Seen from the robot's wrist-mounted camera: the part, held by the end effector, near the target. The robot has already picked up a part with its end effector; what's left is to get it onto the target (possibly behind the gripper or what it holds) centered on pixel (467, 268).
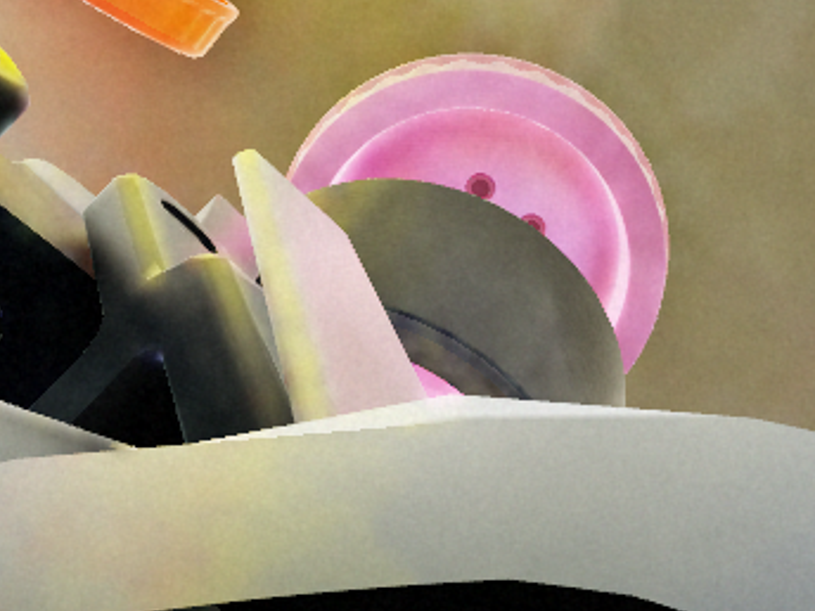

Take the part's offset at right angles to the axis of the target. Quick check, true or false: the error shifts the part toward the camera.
False
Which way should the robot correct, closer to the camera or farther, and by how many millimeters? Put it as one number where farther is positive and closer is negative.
-3 mm
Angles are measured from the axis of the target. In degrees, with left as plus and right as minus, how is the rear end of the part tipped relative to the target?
+9.0°
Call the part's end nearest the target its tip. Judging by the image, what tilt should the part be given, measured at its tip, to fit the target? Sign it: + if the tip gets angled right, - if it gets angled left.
-9.0°
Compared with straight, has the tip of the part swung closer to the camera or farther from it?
closer
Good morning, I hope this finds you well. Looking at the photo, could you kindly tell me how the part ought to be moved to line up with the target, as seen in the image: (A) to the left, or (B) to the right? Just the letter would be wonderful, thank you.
B
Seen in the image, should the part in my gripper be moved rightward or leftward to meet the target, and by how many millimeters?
Rightward, 4 mm
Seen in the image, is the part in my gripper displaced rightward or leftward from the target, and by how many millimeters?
Leftward, 4 mm
